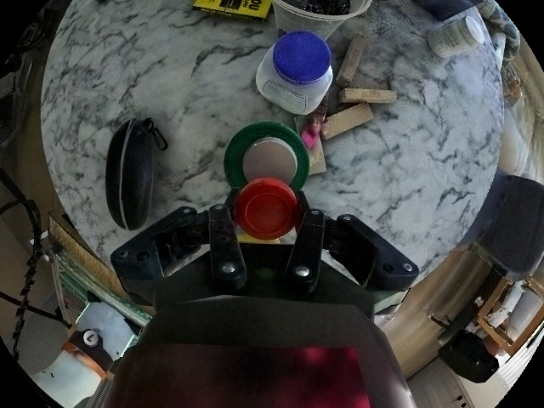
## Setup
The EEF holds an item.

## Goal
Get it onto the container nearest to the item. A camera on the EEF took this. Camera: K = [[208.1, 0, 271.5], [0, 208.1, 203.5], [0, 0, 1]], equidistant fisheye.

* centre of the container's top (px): (269, 167)
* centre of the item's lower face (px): (267, 206)
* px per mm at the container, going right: 1.3
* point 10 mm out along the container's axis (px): (269, 169)

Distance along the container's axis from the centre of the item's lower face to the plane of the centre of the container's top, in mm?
Unclear when looking along the axis: about 7 to 23 mm. A look from the side would settle it.
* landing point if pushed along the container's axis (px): (267, 202)
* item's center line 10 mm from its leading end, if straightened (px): (266, 210)

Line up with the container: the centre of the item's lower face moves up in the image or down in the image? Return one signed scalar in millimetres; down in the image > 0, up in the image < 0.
-27.0

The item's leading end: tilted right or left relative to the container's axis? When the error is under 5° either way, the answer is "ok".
ok

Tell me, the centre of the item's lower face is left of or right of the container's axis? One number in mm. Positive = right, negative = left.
-1.8

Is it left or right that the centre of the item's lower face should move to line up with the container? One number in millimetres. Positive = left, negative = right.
-1.8

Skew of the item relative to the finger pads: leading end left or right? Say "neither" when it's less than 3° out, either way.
neither
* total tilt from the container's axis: 5°
